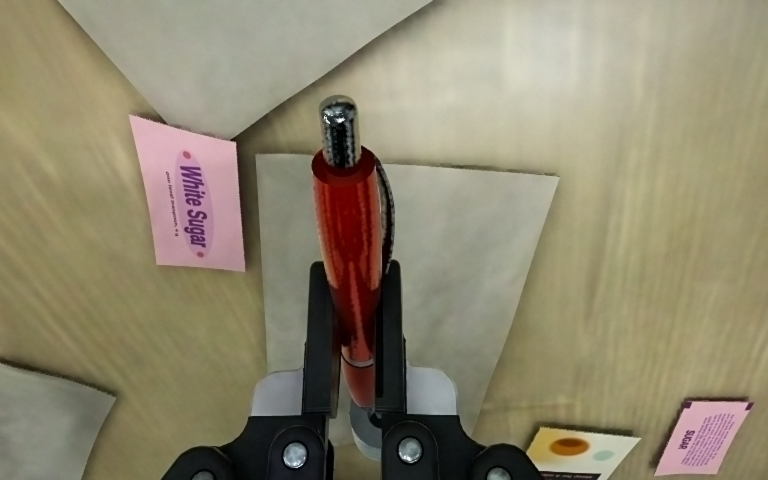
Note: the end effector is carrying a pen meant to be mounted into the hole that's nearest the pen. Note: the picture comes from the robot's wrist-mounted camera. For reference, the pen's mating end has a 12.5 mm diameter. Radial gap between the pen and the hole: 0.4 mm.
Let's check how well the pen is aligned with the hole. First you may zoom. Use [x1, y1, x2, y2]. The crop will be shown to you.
[300, 340, 420, 460]
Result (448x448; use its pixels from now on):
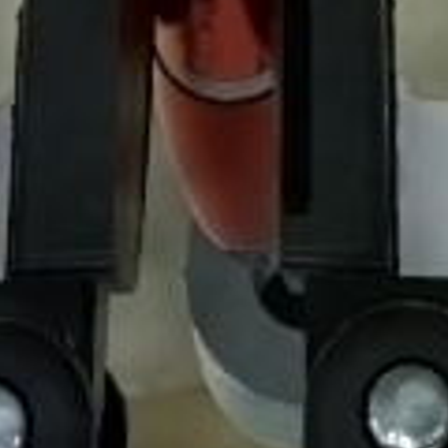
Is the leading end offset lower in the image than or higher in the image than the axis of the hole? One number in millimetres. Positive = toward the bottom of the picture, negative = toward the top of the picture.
0.8
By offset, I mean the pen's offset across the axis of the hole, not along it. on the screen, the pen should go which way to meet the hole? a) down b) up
b
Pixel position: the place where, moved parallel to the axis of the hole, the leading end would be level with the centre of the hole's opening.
[254, 274]
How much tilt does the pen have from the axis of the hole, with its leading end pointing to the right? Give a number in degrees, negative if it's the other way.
1
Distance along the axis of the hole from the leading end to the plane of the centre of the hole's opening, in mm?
Unclear when looking along the axis: probably 3 to 25 mm. A side view would settle it.
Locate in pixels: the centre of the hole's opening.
[312, 267]
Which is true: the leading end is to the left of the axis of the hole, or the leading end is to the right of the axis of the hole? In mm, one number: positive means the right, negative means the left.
-6.2
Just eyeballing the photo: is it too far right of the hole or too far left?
It's too far left.
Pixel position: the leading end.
[252, 249]
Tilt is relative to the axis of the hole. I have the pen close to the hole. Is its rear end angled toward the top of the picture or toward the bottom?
Top
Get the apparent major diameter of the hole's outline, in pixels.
128 px
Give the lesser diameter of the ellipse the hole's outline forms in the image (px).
122 px
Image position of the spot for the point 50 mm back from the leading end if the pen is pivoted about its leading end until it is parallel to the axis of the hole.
[241, 108]
